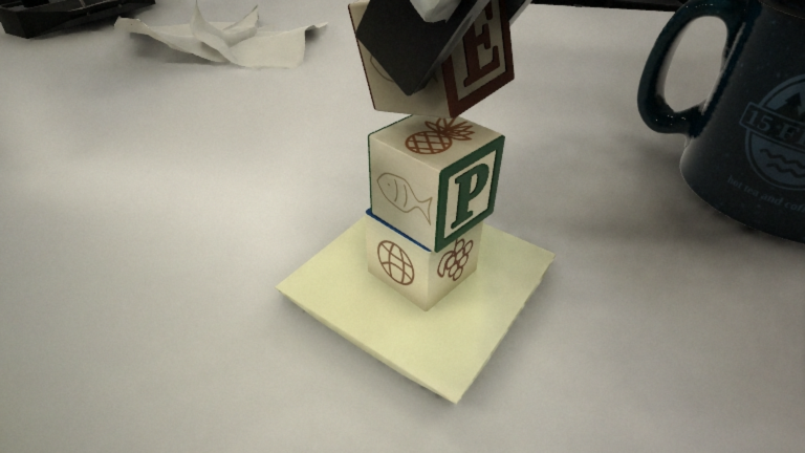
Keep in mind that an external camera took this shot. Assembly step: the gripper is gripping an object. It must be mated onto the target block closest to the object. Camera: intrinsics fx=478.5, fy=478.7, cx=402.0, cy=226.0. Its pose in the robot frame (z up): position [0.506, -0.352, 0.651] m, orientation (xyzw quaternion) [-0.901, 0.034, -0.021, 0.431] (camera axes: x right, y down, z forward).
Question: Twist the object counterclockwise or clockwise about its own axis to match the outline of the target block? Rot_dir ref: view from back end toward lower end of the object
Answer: clockwise
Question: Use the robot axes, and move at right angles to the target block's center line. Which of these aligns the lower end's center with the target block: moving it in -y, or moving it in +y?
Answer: -y
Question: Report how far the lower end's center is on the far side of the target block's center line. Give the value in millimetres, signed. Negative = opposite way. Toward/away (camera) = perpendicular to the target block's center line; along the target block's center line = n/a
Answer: +3.4
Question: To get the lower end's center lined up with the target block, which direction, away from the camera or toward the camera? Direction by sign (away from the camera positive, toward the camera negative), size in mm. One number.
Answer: -3.4
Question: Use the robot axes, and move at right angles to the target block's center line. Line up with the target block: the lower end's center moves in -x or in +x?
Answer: -x
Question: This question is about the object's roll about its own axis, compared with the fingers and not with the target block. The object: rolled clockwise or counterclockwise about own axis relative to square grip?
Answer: clockwise
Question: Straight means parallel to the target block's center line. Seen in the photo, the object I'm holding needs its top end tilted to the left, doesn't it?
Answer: No
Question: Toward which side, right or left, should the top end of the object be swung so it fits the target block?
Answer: right
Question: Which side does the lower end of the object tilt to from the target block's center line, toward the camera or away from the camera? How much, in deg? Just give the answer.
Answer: 5° toward
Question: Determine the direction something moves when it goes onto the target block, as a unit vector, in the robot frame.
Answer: [0.00, 0.00, -1.00]
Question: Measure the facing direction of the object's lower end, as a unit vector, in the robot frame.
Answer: [0.22, -0.12, -0.97]
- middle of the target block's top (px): (436, 134)
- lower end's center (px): (443, 95)
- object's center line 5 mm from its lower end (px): (440, 78)
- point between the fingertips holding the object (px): (428, 43)
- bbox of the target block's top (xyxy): [366, 104, 506, 172]
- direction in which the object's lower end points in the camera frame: [0.22, 0.82, 0.53]
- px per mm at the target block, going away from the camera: 1.6
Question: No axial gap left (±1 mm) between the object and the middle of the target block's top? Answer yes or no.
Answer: no
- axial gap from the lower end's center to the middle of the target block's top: 10.9 mm
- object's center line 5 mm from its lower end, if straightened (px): (444, 78)
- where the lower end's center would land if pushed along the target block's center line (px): (441, 129)
